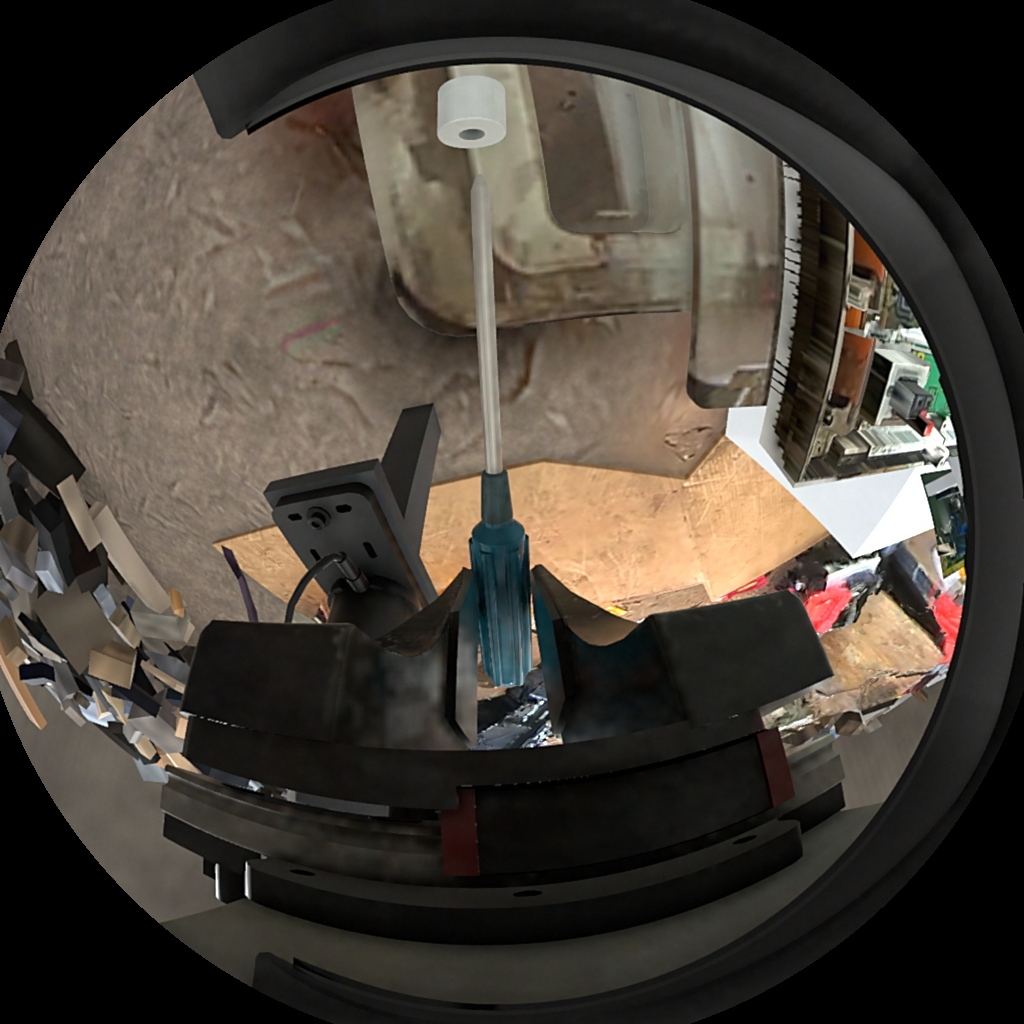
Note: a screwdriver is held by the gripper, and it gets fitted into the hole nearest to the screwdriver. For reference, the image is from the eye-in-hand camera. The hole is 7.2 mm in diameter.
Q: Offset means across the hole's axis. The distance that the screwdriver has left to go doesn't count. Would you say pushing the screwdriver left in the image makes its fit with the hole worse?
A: No

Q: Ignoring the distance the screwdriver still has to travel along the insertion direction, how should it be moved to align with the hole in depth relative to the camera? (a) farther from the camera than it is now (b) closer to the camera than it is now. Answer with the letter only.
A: b

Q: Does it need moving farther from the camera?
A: No.

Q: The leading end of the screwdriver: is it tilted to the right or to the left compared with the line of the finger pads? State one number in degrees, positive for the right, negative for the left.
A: 0
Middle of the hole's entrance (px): (471, 134)
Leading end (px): (479, 174)
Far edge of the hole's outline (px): (472, 140)
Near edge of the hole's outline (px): (471, 128)
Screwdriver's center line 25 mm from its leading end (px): (482, 248)
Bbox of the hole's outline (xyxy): [458, 128, 485, 140]
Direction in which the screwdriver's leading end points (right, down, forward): [-0.04, -0.89, -0.46]
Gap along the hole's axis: 10 mm
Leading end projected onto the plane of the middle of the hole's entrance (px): (478, 147)
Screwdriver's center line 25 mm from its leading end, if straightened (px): (481, 248)
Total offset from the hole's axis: 9 mm
